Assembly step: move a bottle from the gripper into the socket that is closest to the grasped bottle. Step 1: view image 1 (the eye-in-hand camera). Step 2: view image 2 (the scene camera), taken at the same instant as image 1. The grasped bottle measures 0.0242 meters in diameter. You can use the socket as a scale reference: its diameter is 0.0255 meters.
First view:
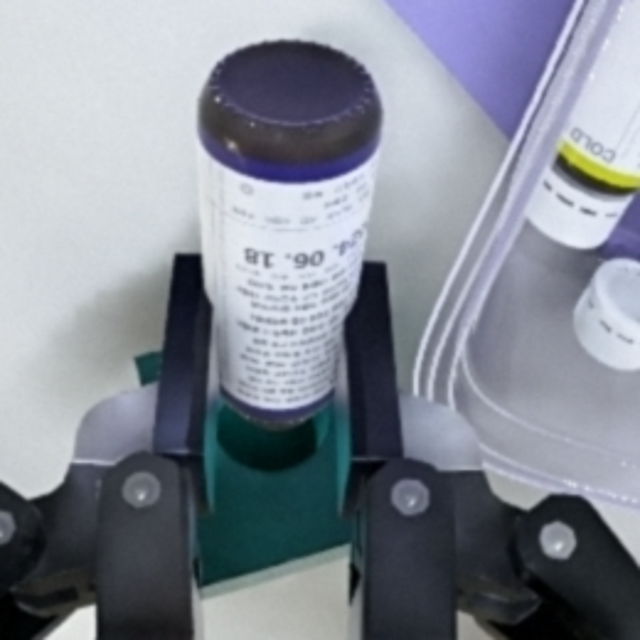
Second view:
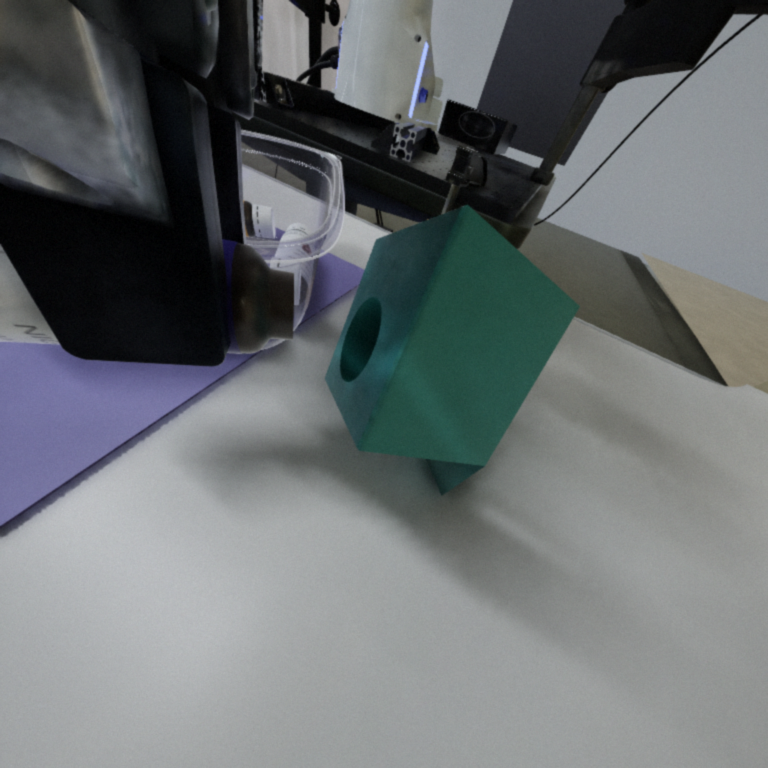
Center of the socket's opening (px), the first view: (269, 413)
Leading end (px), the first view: (275, 394)
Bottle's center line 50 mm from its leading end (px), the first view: (285, 197)
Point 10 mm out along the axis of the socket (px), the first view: (272, 399)
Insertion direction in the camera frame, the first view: [-0.12, 0.40, 0.91]
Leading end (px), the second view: (293, 307)
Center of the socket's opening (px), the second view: (358, 339)
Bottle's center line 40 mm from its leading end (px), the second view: (64, 279)
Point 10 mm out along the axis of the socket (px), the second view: (325, 327)
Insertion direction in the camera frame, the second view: [0.84, 0.24, 0.48]
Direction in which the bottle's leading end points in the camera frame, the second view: [0.93, 0.01, 0.37]
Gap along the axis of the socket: 19.1 mm
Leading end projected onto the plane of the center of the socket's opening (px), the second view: (361, 334)
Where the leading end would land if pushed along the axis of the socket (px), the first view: (269, 422)
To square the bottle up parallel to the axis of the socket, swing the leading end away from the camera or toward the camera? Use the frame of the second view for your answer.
Away
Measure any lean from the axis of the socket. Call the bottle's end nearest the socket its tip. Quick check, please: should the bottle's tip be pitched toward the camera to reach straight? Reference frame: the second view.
No
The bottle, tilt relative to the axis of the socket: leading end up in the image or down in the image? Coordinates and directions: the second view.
Up
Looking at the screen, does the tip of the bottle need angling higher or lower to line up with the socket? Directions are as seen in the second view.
Lower
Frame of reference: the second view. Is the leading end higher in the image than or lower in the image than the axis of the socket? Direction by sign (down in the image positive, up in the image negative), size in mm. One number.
-1.8
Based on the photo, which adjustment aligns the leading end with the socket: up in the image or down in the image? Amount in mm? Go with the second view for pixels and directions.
Down, 1.8 mm
